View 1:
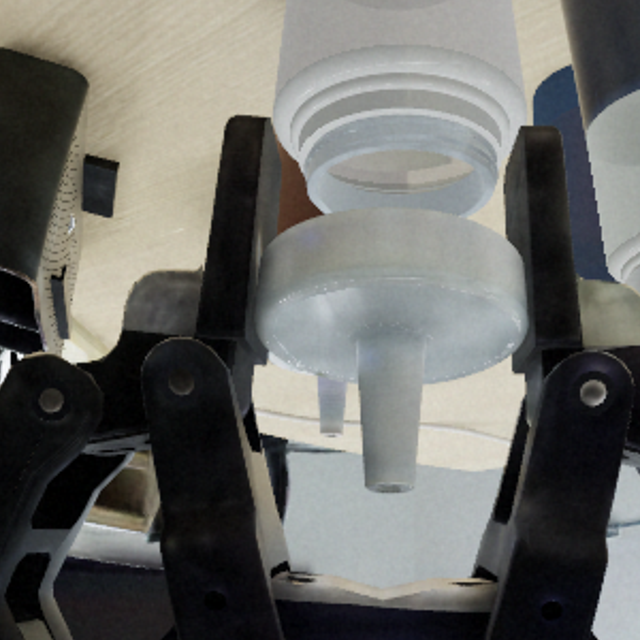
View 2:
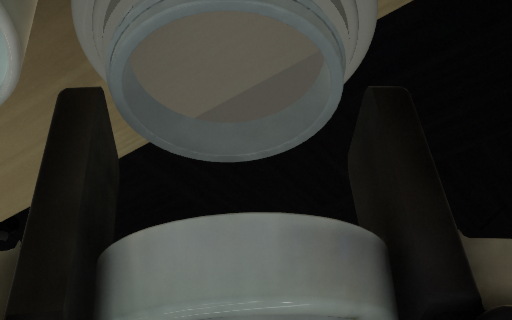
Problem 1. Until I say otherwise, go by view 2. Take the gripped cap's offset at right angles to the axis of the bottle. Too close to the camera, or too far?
Too far.
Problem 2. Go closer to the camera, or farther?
Closer.
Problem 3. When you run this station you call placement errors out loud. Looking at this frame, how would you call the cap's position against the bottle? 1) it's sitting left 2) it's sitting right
2
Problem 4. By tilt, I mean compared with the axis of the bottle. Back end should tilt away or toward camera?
toward
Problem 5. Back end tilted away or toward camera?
away
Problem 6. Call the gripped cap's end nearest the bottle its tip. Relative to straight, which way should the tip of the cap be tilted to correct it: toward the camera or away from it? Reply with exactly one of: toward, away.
away
